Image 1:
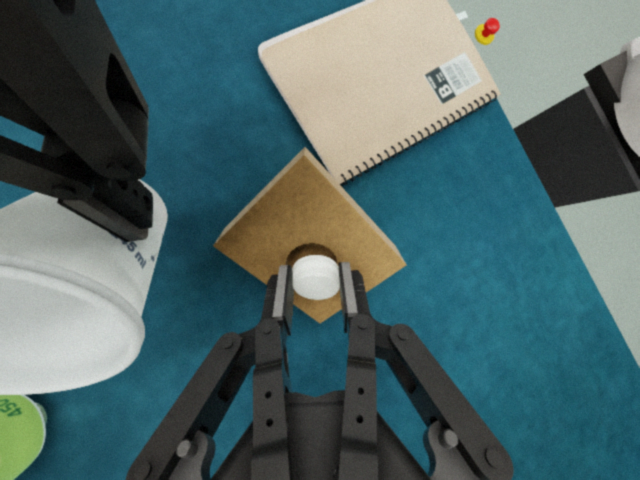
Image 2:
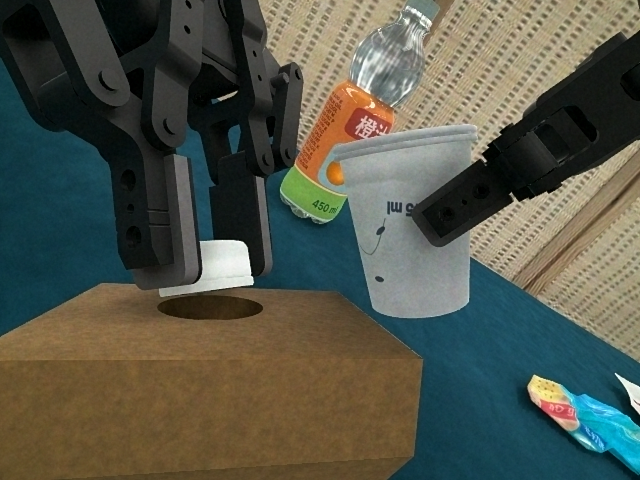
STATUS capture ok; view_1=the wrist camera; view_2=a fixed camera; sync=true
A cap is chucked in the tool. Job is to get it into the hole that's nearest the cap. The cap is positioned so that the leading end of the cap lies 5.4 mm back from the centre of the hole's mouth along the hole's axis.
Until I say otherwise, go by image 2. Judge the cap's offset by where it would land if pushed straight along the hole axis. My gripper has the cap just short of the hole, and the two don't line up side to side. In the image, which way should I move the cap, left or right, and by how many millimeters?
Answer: Right, 1.4 mm
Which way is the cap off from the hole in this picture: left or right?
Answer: left
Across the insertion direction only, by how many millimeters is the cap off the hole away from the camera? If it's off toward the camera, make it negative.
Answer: -2.4 mm
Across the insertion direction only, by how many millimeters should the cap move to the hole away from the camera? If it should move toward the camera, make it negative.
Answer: +2.4 mm
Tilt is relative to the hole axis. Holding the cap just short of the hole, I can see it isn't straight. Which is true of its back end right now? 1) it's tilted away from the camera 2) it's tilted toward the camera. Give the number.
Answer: 1
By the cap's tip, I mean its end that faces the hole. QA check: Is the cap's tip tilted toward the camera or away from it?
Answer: The tip is tilted 11.4° toward the camera.
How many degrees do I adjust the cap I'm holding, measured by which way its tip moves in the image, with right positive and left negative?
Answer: -10.1°
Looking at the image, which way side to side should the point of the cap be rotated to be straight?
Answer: Left
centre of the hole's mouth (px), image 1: [311, 265]
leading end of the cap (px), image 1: [315, 269]
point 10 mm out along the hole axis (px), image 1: [311, 274]
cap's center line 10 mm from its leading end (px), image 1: [315, 281]
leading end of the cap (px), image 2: [208, 292]
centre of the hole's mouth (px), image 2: [212, 306]
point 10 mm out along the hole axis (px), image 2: [213, 278]
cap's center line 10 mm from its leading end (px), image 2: [205, 263]
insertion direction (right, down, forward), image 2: [-0.08, 1.00, 0.06]
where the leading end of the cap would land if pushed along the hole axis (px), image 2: [207, 307]
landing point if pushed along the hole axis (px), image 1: [315, 264]
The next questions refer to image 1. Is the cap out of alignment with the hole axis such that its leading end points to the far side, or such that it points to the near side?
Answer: near side
